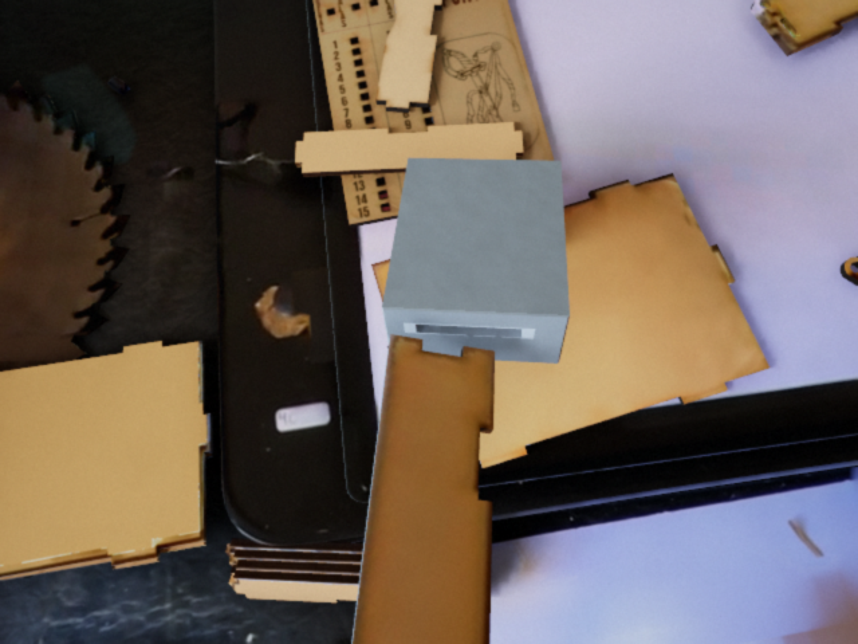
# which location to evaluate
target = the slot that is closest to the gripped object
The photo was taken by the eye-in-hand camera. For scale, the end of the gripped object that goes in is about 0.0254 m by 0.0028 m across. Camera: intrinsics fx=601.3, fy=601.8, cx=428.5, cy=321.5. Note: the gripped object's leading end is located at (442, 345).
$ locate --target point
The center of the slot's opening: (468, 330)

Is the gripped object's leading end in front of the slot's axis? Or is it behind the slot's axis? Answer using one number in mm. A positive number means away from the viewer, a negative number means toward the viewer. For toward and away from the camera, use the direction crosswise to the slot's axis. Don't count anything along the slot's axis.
-1

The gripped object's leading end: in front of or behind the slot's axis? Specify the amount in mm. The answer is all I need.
In front, 1 mm

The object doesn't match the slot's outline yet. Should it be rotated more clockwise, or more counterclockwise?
It should be rotated more counterclockwise.

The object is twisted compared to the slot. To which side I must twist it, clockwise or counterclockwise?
Counterclockwise

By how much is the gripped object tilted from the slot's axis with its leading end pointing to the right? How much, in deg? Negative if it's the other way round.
-1

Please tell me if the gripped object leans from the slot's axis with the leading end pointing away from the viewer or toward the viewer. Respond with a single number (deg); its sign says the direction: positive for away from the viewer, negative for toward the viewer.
-5

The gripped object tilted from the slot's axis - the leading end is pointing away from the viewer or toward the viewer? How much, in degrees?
Toward, 5°

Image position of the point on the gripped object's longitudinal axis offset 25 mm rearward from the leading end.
(435, 444)

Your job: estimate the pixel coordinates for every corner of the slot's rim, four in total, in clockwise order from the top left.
(415, 324), (522, 329), (521, 337), (416, 332)

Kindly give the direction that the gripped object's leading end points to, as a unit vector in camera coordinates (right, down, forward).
[0.07, -0.85, 0.53]

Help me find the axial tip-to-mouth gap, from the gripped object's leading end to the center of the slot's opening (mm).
5 mm

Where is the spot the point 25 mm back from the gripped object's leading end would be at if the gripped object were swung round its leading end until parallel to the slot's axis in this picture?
(432, 441)

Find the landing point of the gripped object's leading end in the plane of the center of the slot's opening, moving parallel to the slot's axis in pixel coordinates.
(443, 327)
